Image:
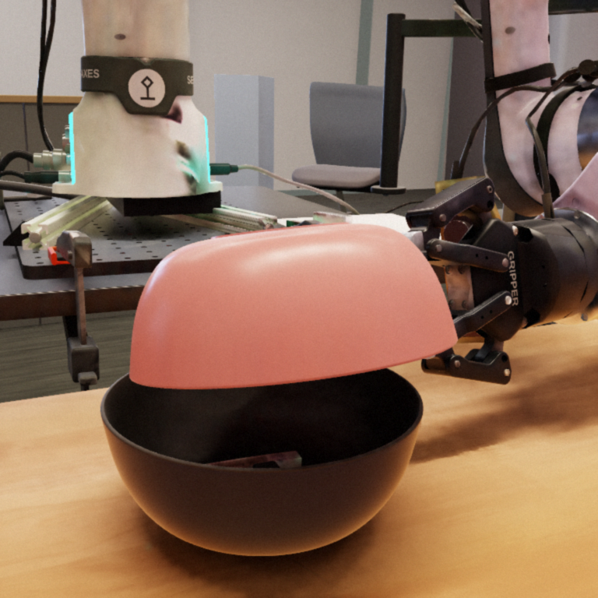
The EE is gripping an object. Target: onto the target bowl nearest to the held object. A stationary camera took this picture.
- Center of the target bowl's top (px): [263, 394]
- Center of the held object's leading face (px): [294, 355]
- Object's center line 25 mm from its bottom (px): [288, 308]
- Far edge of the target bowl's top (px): [266, 344]
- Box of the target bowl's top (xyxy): [100, 344, 423, 470]
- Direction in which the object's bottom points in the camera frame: [0.11, 0.99, 0.06]
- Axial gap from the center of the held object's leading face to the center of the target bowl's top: 23.4 mm
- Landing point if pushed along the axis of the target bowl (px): [293, 396]
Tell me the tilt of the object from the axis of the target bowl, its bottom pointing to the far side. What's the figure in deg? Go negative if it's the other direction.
-11
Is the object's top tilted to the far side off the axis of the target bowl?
Yes
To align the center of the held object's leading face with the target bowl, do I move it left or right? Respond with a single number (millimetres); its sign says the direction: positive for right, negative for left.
-16.0
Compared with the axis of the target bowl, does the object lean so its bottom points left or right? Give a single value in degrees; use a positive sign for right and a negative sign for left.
7
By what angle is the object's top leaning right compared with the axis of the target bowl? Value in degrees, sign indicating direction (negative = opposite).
-7
